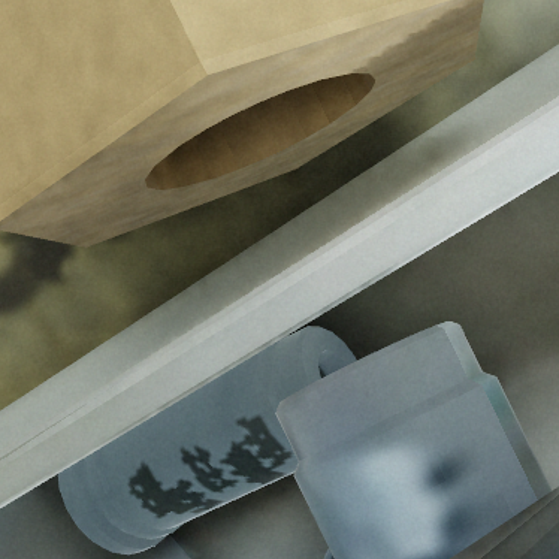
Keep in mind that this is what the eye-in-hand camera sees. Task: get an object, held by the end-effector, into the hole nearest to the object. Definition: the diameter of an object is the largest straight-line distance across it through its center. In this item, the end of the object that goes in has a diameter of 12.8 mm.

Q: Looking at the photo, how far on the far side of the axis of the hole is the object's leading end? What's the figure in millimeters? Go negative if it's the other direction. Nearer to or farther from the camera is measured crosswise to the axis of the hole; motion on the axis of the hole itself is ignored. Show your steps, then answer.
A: Leading end at (365, 362), hole at (262, 133)
Gap along the axis ≈ 15.1 mm
Pushed straight in, it lands at (245, 121)
Its miss has a component of 18.1 px towards the camera
Scale that way ≈ 3.69 px/mm
Offset = 18.1 / 3.69 = 4.9 mm
Answer: -4.9

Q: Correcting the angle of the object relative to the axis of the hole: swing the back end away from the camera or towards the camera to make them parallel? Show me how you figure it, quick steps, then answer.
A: If it were straight, the object would be seen about 91° from end-on
It's seen about 87° from end-on
Its back end leans 91 - 87 = 4° towards the camera, so its leading end points away from the camera
Answer: Away
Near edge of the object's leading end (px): (362, 357)
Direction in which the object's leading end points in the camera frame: [-0.44, -0.90, 0.00]
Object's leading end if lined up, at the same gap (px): (372, 357)
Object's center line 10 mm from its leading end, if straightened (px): (442, 519)
